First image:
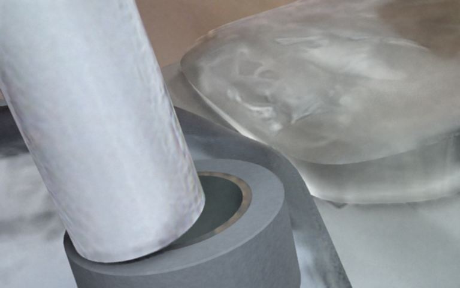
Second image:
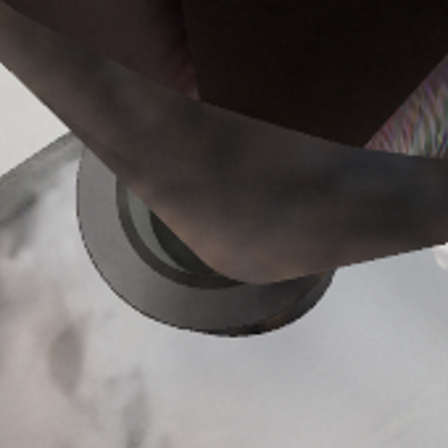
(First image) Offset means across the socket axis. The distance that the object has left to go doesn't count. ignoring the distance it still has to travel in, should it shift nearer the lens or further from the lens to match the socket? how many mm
further from the lens, 7.6 mm

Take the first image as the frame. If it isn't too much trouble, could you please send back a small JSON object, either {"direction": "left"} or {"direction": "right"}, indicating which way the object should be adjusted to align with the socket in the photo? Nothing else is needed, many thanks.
{"direction": "right"}

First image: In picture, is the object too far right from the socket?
No

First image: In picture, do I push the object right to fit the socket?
Yes

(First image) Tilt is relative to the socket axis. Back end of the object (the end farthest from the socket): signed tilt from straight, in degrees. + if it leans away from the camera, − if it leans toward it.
-3°

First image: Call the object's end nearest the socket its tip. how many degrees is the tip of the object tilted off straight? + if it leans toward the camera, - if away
-3°

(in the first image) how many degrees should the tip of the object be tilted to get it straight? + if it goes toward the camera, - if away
+3°

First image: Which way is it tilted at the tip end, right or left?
right

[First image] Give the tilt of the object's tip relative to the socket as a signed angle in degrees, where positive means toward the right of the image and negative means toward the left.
+5°

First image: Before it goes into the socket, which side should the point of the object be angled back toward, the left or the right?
It should be angled back toward the left.
